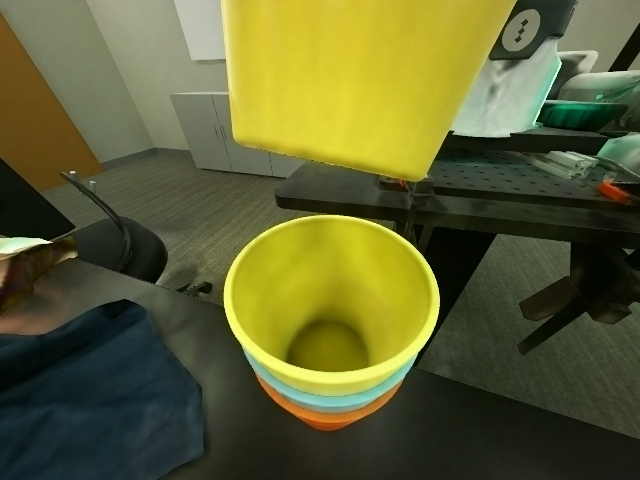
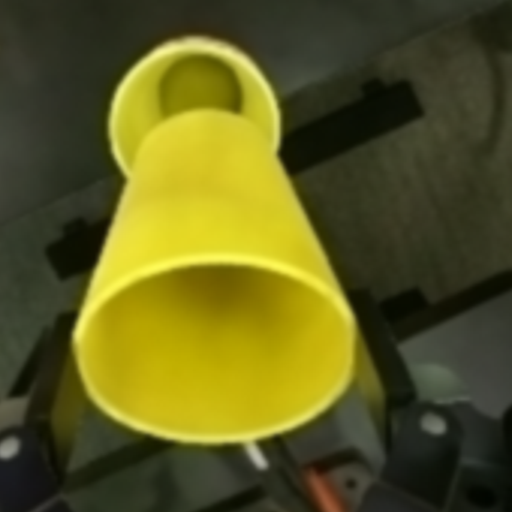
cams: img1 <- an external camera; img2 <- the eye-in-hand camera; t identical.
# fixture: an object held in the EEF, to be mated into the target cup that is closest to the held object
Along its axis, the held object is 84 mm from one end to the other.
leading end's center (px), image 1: (328, 163)
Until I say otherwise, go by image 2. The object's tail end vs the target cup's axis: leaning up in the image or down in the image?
down
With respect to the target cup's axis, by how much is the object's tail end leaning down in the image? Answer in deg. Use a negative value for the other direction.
21
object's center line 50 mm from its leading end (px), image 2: (211, 264)
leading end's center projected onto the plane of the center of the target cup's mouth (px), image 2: (207, 141)
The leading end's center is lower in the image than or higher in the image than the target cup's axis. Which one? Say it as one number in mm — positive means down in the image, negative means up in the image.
5.7
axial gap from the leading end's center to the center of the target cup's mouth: 37.1 mm
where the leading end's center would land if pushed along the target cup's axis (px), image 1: (327, 252)
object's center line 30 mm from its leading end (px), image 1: (352, 45)
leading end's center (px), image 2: (205, 166)
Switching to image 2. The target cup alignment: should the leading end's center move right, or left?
left
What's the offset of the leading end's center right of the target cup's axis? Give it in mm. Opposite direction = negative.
6.1
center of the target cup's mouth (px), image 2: (194, 129)
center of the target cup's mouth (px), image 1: (329, 266)
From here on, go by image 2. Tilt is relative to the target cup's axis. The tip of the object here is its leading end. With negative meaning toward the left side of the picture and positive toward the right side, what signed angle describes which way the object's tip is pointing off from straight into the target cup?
-3°
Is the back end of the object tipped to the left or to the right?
right
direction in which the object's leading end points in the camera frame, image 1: [-0.19, 0.92, 0.34]
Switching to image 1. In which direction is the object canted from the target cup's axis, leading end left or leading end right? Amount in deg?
left, 11°
